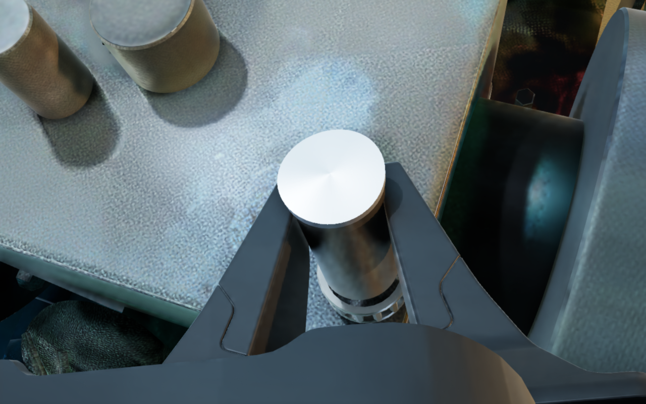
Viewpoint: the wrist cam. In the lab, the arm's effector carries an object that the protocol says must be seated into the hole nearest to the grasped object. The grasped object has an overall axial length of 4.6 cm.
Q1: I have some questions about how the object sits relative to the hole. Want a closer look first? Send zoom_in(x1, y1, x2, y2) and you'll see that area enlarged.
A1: zoom_in(250, 160, 460, 370)
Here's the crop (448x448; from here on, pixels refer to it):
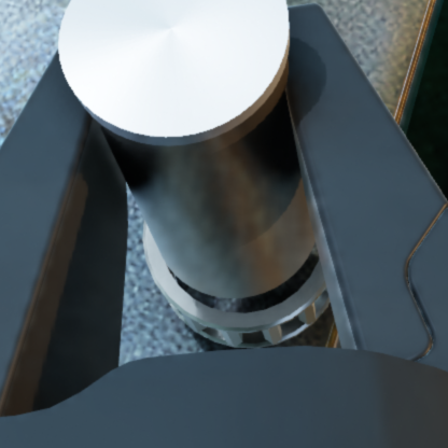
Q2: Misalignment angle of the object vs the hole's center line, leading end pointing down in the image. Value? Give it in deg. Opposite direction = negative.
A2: +8.7
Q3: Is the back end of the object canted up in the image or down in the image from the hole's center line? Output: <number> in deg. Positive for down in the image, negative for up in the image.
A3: -8.7
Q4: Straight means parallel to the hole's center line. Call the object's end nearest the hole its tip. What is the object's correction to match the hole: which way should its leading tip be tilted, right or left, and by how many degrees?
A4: Left, 2.6 degrees
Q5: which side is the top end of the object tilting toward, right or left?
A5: left
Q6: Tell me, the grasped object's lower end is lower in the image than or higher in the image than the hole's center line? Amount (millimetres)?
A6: 0.3 mm lower
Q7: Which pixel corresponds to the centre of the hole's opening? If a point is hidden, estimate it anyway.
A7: (240, 231)
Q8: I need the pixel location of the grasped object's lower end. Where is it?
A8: (237, 221)
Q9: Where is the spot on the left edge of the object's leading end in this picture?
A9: (155, 225)
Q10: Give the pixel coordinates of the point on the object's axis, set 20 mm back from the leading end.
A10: (212, 149)
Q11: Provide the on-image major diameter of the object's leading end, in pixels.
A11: 165
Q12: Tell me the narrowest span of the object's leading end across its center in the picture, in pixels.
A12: 151
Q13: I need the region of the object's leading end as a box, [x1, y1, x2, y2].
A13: [156, 147, 319, 300]
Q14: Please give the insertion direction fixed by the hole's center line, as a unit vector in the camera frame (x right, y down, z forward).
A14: [0.14, 0.33, 0.93]
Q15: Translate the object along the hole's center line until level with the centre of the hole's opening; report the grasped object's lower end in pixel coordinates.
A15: (241, 233)
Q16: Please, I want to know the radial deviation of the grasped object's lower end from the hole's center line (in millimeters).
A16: 0.3
